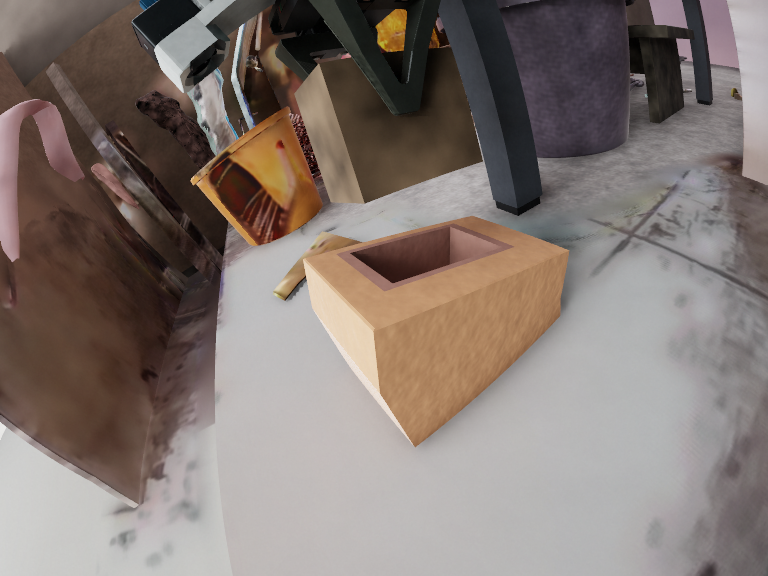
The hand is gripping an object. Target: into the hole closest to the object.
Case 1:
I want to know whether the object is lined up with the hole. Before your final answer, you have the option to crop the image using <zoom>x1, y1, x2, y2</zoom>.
<zoom>200, 10, 550, 360</zoom>
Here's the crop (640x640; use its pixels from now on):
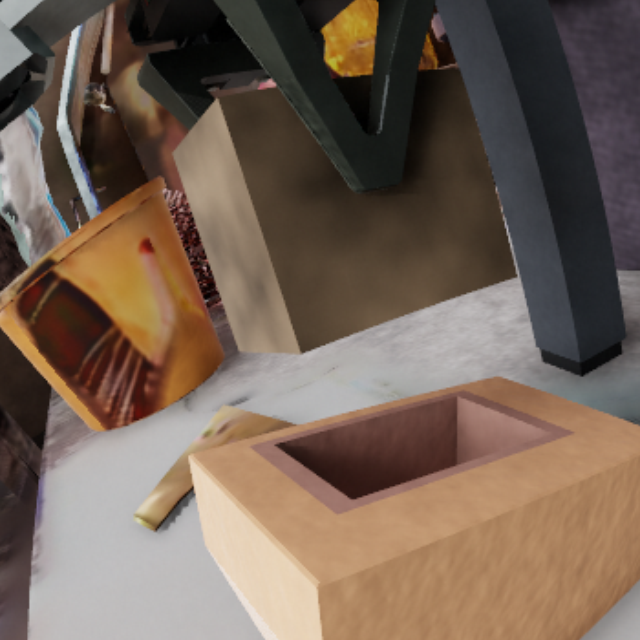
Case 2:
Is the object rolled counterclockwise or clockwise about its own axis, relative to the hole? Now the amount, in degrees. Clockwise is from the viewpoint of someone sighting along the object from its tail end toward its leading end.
Clockwise, 1 degree
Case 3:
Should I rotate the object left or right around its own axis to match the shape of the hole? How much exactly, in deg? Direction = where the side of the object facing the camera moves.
Right, 1 degree
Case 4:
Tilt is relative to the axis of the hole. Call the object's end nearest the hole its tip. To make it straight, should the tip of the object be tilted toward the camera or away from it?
The tip should be tilted 2° away from the camera.
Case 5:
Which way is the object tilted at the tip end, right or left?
Right
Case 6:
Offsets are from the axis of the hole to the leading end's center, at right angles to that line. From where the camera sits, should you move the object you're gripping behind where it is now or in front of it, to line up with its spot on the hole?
In front
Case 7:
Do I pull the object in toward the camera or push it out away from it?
Pull it in toward the camera, 6.2 mm.
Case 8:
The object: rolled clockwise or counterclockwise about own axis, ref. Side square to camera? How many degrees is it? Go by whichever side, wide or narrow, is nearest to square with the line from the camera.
Counterclockwise, 31 degrees
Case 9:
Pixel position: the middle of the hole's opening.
[415, 437]
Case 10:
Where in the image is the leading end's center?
[376, 311]
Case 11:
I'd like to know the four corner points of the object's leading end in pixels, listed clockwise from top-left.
[239, 351], [426, 284], [517, 277], [301, 354]
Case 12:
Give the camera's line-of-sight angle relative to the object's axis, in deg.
83 degrees
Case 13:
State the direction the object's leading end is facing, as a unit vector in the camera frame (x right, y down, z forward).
[0.28, 0.87, 0.41]
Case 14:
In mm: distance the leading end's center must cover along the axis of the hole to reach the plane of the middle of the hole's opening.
41.8 mm
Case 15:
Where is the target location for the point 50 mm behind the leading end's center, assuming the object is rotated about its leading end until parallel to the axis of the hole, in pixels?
[367, 156]
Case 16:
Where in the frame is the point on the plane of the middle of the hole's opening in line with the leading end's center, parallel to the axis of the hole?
[382, 431]
